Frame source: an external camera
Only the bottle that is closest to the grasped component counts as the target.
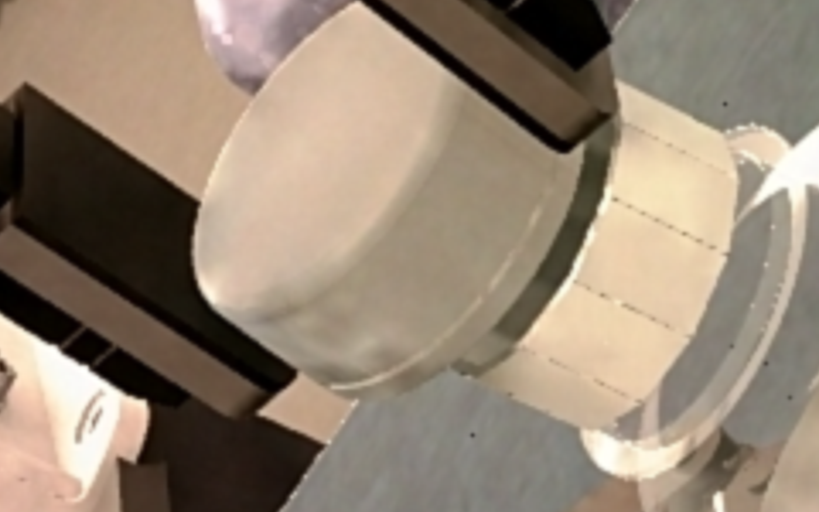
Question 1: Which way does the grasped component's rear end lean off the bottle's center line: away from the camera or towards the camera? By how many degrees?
towards, 7°
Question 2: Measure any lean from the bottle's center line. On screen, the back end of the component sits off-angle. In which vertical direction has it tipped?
Up
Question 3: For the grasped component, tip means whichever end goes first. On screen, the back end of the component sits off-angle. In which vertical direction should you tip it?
Down
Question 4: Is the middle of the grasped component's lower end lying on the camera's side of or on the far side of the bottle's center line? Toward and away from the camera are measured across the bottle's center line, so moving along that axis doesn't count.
far side
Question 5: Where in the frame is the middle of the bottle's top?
(526, 222)
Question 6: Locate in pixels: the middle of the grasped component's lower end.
(445, 231)
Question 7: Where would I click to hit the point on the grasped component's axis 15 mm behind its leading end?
(341, 156)
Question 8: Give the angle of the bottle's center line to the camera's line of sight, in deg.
67°
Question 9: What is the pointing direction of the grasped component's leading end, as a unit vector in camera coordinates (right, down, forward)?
[0.68, 0.56, 0.47]
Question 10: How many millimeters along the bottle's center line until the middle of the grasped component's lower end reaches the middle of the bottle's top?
5.9 mm
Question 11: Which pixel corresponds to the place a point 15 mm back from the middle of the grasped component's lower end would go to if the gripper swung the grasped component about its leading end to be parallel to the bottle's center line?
(323, 173)
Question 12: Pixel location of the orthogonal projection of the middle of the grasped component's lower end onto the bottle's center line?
(478, 199)
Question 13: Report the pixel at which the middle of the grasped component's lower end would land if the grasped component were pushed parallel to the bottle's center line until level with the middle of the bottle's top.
(492, 254)
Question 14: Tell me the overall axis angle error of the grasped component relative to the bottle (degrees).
12°
